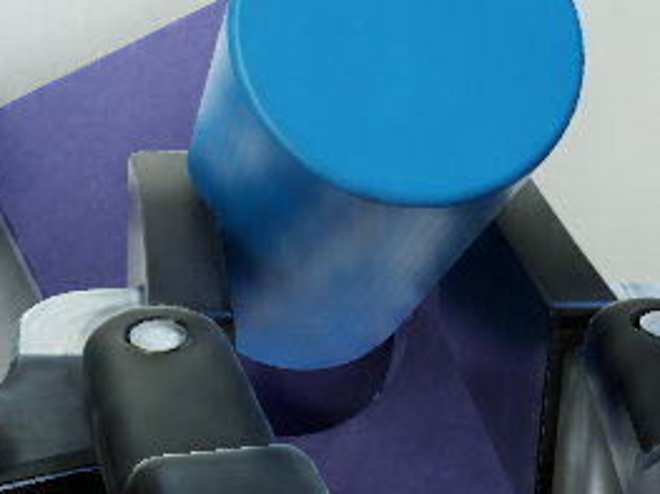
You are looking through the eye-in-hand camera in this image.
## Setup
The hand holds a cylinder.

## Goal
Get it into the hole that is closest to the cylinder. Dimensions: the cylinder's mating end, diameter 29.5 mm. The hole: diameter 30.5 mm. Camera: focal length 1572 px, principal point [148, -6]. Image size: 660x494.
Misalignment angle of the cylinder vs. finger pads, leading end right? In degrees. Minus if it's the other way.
-1
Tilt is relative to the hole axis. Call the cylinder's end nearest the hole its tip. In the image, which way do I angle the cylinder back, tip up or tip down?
Tip up
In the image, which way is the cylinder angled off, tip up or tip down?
Tip down
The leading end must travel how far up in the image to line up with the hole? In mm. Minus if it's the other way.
-5.4
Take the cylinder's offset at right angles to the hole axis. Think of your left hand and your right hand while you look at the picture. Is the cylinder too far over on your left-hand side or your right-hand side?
It's too far over on the right-hand side.
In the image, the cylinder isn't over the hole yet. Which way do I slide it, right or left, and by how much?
Left, 1.2 mm
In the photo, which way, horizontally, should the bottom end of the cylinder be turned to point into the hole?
Right
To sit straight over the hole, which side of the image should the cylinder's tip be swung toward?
Right
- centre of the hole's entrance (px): [281, 303]
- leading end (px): [296, 242]
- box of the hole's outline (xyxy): [153, 179, 410, 436]
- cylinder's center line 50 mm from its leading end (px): [383, 75]
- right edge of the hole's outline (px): [410, 304]
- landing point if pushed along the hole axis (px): [290, 258]
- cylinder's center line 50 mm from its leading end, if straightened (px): [349, 99]
